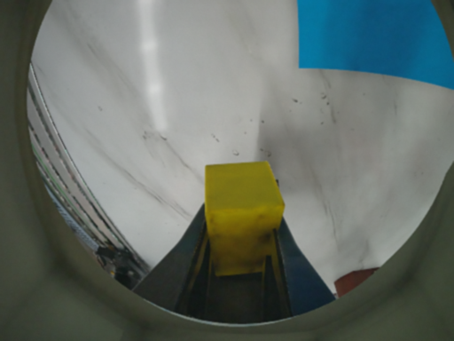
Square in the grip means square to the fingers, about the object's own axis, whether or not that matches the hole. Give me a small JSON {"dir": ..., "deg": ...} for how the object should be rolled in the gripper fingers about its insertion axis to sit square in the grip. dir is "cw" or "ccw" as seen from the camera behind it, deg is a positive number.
{"dir": "cw", "deg": 9}
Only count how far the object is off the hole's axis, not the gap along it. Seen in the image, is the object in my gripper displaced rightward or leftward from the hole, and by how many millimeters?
Leftward, 4 mm
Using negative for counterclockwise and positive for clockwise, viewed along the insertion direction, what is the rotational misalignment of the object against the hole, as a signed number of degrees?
-9°
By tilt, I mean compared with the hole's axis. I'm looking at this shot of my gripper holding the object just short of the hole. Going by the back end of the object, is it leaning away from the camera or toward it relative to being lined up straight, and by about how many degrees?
Away from the camera, 7°
